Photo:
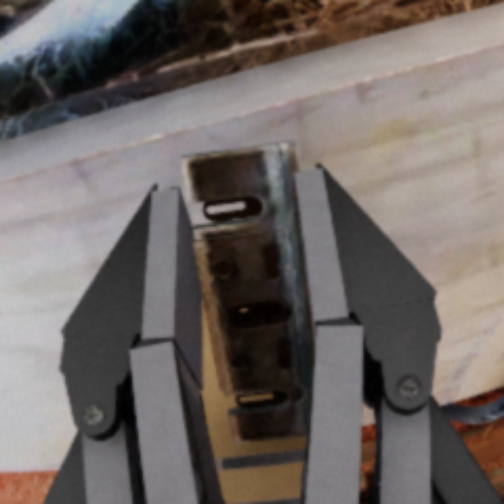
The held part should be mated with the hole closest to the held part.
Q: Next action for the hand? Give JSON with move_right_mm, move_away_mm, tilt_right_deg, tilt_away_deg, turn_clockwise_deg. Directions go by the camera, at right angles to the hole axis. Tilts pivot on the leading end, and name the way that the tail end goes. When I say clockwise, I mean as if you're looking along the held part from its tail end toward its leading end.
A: {"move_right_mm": -3.9, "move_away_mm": -0.5, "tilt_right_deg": -1, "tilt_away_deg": -10, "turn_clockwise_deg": 0}
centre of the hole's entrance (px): (271, 459)
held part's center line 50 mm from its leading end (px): (258, 276)
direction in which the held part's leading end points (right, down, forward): [0.15, 0.98, 0.13]
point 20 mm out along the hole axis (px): (262, 413)
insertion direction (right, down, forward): [0.15, 0.94, 0.30]
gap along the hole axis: 9 mm
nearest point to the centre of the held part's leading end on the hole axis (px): (267, 440)
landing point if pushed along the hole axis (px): (284, 455)
